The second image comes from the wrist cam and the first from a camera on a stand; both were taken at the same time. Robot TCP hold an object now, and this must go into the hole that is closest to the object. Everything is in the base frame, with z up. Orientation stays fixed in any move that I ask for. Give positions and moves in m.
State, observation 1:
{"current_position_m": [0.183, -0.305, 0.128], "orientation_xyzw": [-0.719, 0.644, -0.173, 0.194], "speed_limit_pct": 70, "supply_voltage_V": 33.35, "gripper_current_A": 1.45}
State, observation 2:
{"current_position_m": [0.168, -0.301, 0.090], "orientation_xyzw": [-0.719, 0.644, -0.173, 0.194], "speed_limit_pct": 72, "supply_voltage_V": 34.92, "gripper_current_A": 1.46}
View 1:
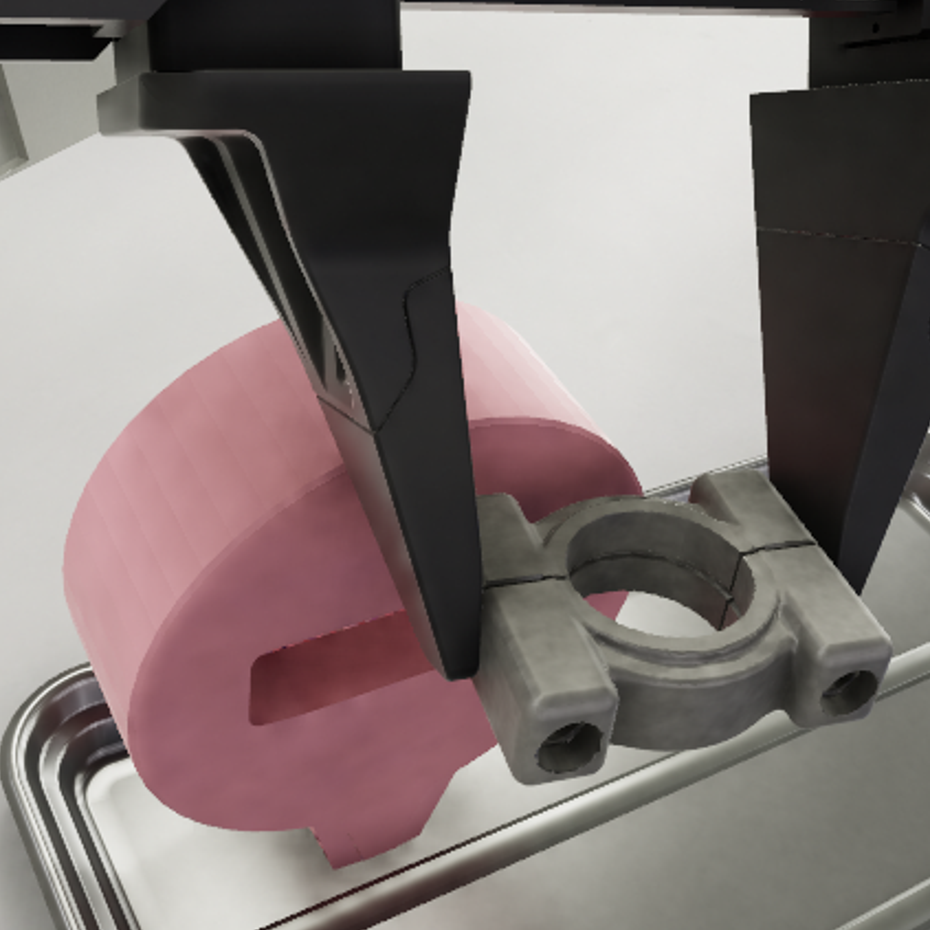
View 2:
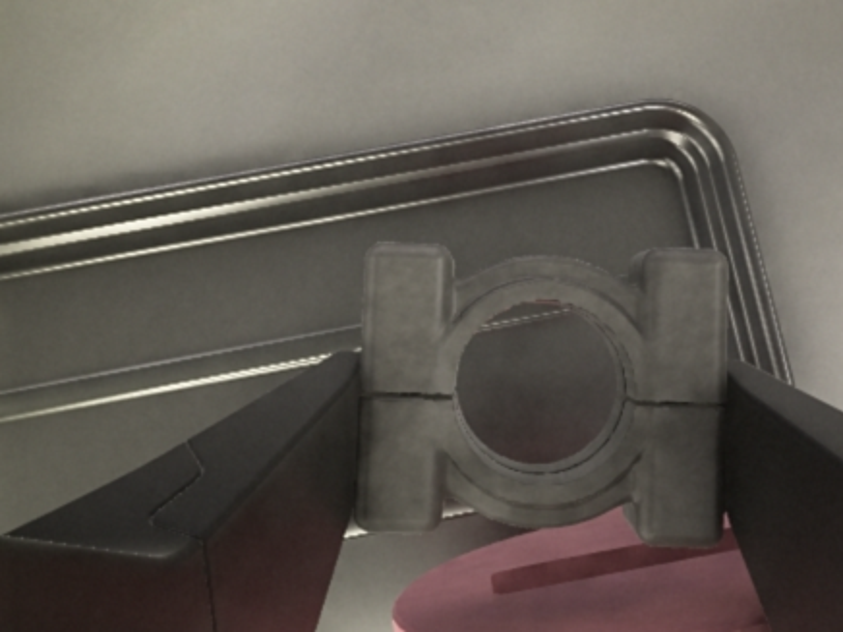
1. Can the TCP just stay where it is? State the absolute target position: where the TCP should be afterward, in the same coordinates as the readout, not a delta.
[0.168, -0.301, 0.090]
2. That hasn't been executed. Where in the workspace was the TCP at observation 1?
[0.183, -0.305, 0.128]
